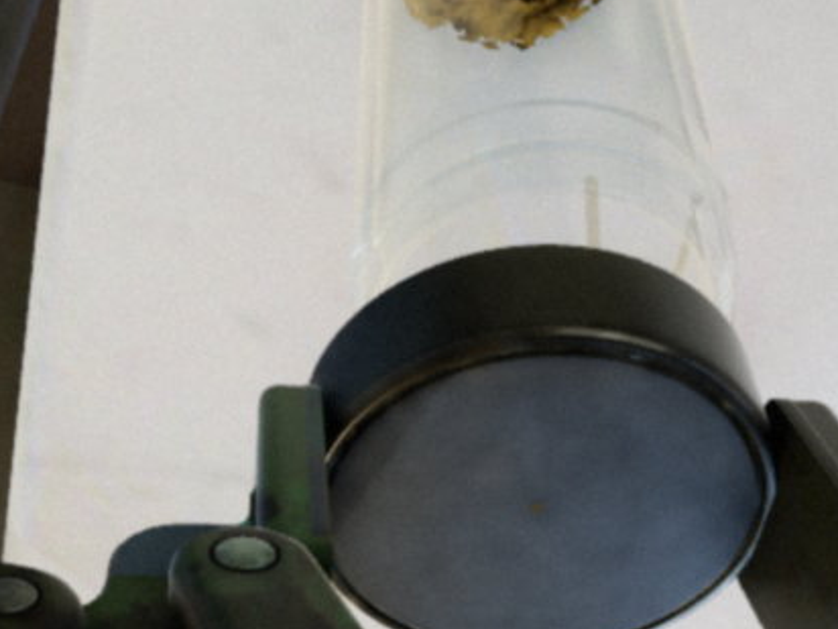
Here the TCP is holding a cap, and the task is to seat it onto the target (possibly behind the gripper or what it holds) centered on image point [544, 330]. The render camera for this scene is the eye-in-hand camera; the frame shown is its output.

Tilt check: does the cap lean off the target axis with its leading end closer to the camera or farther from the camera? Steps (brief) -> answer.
If it were straight, the cap would be seen about 46° from end-on
It's seen about 43° from end-on
Its back end leans 46 - 43 = 3° closer to the camera, so its leading end points farther from the camera
Final answer: farther
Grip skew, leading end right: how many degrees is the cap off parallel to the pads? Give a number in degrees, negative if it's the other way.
0
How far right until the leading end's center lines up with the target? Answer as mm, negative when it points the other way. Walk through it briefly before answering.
Leading end at x=524, y=423, target at x=544, y=330
Gap along the axis ≈ 17.2 mm
Pushed straight on, it lands at x=519, y=321
Its miss has a component of 24.8 px left
Scale that way ≈ 8.46 px/mm
Offset = 24.8 / 8.46 = 2.9 mm
Final answer: 2.9
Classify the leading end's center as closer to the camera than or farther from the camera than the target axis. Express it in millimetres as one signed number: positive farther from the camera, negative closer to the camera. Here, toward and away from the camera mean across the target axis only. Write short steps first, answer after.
Leading end at x=524, y=423, target at x=544, y=330
Gap along the axis ≈ 17.2 mm
Pushed straight on, it lands at x=519, y=321
Its miss has a component of 11.5 px closer to the camera
Scale that way ≈ 6.17 px/mm
Offset = 11.5 / 6.17 = 1.9 mm
Final answer: -1.9
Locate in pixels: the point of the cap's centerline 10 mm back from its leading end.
x=533, y=486
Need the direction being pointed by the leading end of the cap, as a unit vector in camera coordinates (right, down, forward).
[0.03, -0.68, 0.73]
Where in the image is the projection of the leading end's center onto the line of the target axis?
x=551, y=433
